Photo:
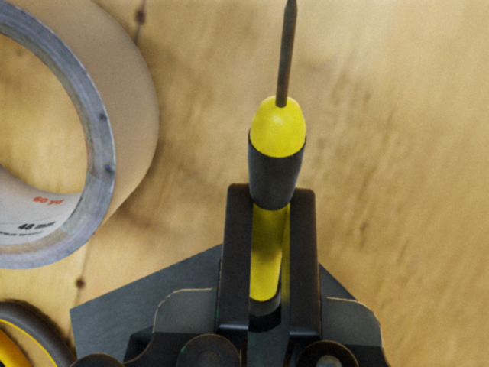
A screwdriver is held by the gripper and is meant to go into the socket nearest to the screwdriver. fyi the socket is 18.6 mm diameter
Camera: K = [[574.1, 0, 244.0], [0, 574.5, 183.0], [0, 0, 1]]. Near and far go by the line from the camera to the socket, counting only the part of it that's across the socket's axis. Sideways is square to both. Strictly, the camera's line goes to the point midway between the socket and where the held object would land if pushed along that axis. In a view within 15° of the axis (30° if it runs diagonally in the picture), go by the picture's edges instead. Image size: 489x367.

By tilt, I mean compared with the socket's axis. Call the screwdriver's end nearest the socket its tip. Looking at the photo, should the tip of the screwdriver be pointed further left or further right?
It should be pointed further right.
